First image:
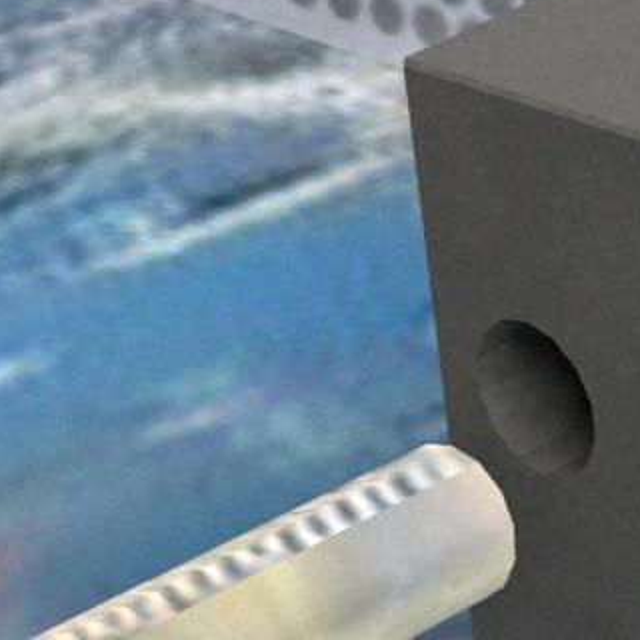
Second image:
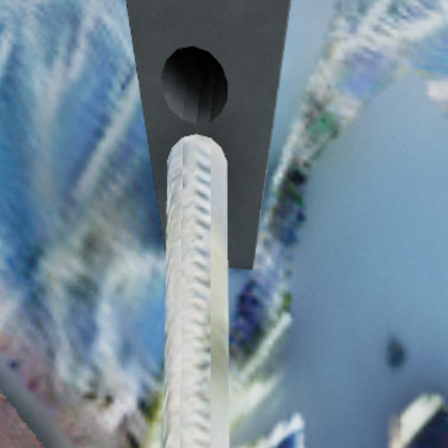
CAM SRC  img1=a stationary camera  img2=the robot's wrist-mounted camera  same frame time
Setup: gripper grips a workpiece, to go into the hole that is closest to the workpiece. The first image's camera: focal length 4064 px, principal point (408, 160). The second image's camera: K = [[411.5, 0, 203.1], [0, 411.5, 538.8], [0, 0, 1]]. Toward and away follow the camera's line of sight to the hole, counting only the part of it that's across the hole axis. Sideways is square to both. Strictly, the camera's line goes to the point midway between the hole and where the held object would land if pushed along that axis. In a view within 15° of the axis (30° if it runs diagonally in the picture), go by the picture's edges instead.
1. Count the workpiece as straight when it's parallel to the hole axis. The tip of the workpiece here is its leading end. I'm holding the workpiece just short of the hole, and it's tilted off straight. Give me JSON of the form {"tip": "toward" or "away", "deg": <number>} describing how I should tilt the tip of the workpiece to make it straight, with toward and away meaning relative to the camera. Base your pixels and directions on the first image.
{"tip": "toward", "deg": 9}

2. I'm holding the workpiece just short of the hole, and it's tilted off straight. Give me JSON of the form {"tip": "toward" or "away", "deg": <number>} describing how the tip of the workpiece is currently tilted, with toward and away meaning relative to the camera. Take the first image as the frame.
{"tip": "away", "deg": 9}

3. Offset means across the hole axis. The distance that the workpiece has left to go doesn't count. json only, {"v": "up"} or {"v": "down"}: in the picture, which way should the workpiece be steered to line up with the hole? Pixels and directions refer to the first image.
{"v": "up"}
